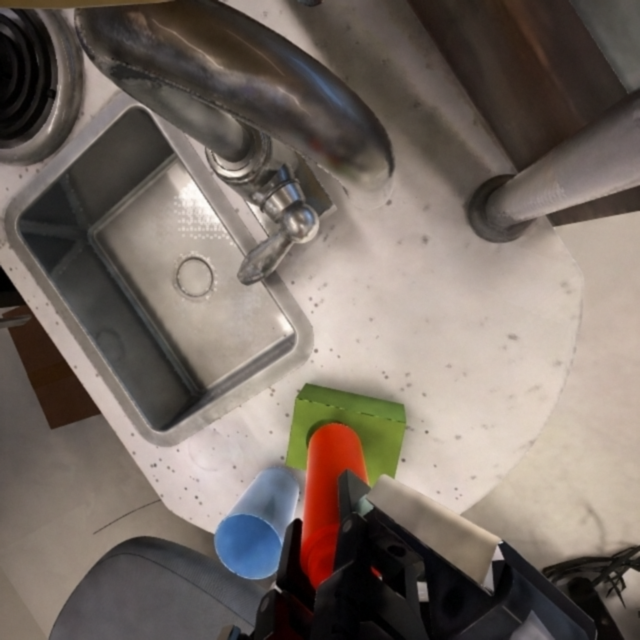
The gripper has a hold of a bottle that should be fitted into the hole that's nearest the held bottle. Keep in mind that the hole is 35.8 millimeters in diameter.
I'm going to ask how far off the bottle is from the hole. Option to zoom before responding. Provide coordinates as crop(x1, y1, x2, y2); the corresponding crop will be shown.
crop(280, 370, 390, 480)
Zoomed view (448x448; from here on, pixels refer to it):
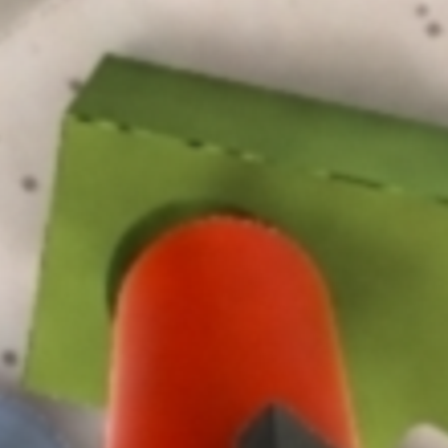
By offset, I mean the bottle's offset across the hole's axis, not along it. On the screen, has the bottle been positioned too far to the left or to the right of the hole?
It has been positioned too far to the right.
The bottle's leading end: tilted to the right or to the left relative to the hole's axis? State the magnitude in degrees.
Left, 10 degrees
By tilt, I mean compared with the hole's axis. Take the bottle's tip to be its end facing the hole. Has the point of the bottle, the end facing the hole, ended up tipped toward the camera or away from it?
Away from it
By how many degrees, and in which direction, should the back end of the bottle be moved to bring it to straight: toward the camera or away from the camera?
4°, away from the camera
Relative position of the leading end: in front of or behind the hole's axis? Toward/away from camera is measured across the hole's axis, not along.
In front
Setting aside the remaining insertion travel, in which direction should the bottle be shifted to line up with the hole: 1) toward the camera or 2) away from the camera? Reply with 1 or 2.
2
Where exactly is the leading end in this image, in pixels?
[223, 315]
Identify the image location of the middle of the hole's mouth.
[205, 297]
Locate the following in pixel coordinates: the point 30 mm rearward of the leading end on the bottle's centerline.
[232, 419]
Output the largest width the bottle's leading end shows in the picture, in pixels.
212 px
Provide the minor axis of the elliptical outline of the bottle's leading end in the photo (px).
199 px
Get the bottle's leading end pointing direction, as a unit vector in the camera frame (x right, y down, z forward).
[0.00, -0.13, 0.99]
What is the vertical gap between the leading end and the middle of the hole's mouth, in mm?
16.6 mm
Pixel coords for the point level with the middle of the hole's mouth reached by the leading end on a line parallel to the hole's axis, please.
[236, 267]
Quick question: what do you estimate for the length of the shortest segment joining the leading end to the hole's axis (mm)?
8.0 mm
